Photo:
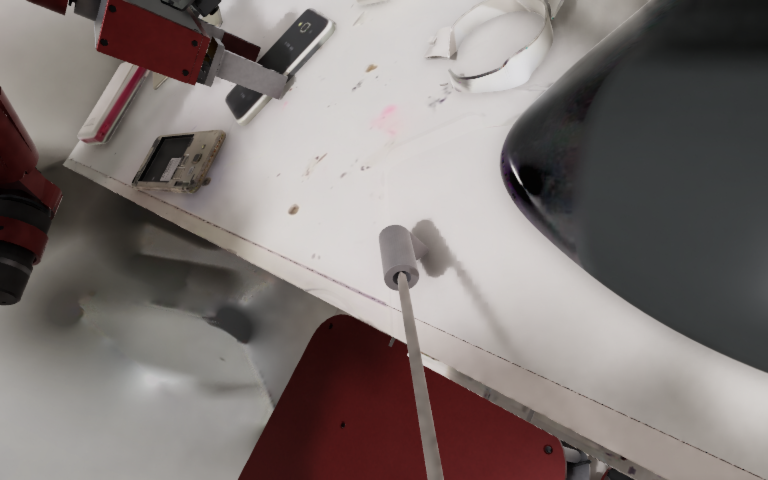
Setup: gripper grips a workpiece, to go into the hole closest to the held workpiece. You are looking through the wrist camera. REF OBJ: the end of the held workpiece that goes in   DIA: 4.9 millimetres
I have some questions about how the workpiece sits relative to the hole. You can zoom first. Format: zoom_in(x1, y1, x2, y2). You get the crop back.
zoom_in(350, 220, 450, 320)
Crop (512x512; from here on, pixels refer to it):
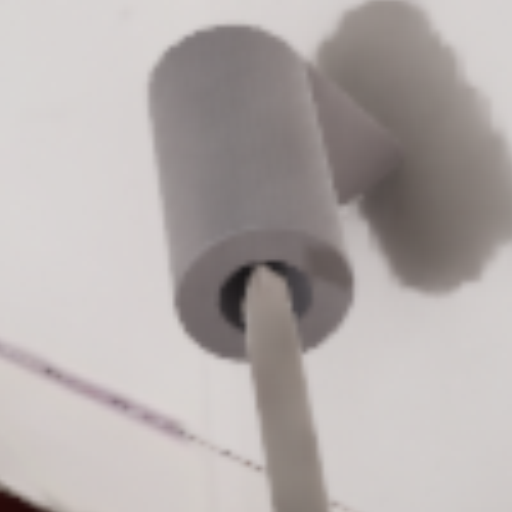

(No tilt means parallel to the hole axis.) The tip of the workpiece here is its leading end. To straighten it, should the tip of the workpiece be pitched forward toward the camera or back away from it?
The tip should be pitched forward toward the camera.

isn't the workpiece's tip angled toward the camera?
no

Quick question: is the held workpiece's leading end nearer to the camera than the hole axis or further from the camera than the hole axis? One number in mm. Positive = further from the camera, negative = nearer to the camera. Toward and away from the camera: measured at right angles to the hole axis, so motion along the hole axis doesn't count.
-9

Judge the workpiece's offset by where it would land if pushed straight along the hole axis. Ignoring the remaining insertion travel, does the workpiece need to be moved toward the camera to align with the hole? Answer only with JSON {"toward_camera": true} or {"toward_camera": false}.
{"toward_camera": false}
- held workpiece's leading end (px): [260, 266]
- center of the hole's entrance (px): [265, 297]
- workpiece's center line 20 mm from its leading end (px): [283, 405]
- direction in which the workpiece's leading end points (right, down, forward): [-0.07, -0.56, 0.83]
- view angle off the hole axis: 42°
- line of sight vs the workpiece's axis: 39°
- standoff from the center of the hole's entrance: 6 mm
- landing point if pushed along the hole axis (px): [253, 228]
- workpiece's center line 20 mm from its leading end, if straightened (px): [287, 412]
